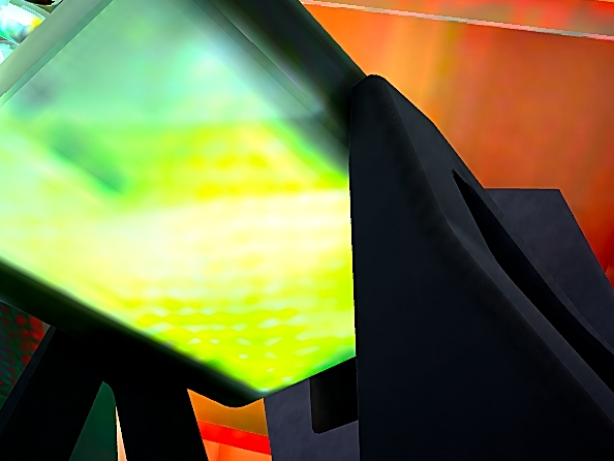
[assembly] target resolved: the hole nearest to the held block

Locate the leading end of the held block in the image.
(355, 314)
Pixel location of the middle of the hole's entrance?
(419, 352)
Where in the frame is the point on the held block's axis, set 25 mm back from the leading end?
(255, 241)
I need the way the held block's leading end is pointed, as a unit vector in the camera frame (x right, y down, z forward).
[0.63, 0.52, 0.58]
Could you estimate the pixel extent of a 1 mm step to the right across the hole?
4.5
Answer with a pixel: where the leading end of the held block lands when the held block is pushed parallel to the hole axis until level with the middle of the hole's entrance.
(426, 368)
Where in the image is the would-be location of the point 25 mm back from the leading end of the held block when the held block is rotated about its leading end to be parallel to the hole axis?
(277, 256)
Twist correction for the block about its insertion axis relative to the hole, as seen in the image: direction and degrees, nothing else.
counterclockwise 2.0°
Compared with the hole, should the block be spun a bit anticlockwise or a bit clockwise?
anticlockwise
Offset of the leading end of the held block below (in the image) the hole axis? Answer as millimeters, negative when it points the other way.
3.7
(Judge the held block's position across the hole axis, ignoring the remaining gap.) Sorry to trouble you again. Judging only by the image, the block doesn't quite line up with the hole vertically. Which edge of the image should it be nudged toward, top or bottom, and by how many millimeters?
Top, 3.7 mm
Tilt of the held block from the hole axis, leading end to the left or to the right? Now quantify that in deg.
9.8° right
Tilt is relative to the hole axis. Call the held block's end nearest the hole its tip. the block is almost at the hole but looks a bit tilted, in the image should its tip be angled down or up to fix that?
its tip should be angled up.
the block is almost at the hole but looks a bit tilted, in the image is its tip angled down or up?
its tip is angled down.
